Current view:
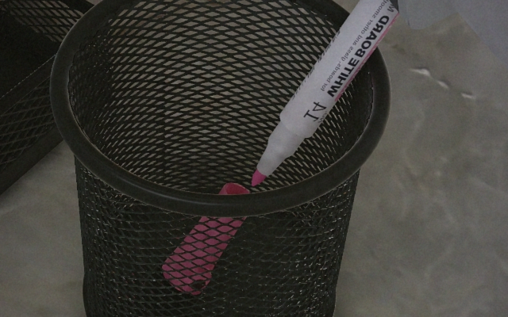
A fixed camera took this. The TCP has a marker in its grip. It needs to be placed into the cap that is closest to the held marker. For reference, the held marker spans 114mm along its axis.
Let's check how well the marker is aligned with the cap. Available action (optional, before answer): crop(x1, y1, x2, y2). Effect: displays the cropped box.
crop(170, 110, 310, 250)
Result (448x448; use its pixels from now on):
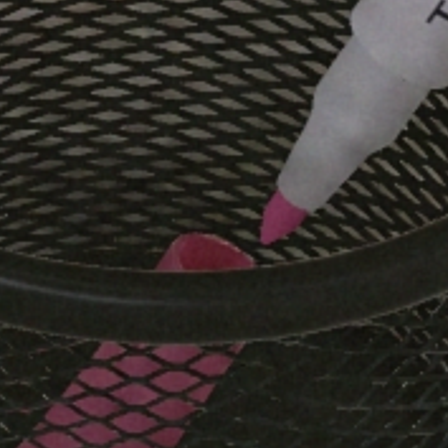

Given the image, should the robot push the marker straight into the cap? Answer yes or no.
Yes. It's lined up and straight, so guide it straight in.
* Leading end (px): (264, 241)
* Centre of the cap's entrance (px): (222, 273)
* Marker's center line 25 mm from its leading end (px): (407, 40)
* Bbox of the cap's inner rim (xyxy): [179, 237, 266, 310]
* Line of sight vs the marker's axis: 60°
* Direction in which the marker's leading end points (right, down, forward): [-0.50, 0.72, 0.48]
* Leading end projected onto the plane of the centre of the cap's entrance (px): (237, 279)
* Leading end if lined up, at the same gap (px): (249, 235)
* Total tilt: 0°
